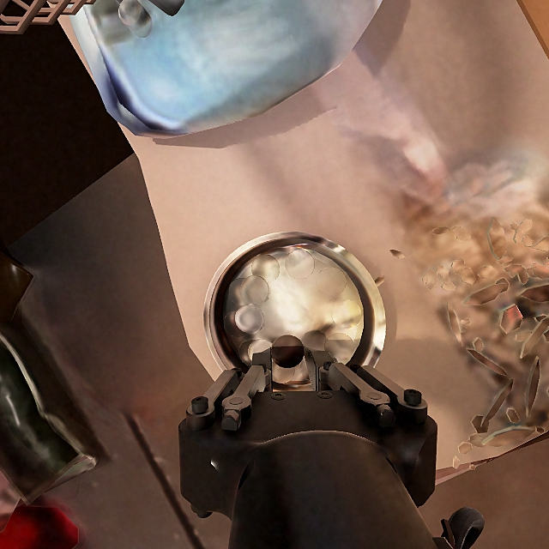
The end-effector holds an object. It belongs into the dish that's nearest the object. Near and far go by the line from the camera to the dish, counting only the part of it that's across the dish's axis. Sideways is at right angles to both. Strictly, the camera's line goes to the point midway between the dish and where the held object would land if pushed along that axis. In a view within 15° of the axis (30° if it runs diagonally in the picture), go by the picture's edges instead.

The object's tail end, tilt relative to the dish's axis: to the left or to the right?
Right

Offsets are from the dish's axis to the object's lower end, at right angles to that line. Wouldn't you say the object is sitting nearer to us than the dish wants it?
No

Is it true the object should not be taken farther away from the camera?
Yes

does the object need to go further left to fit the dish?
yes

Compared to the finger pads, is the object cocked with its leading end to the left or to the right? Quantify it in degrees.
Hard to tell from this view: probably between 60° left and 25° right. A closer look or another angle would help.

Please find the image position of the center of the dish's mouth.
(289, 324)

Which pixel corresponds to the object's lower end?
(287, 351)

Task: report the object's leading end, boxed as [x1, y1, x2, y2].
[270, 334, 304, 367]

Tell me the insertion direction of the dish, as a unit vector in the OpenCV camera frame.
[0.19, -0.13, 0.97]

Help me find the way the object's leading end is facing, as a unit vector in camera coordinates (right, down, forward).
[-0.02, -0.10, 0.99]

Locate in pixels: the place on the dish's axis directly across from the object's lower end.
(284, 334)

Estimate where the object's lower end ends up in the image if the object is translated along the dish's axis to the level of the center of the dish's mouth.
(292, 339)

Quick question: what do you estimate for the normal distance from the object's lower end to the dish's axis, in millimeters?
13 mm
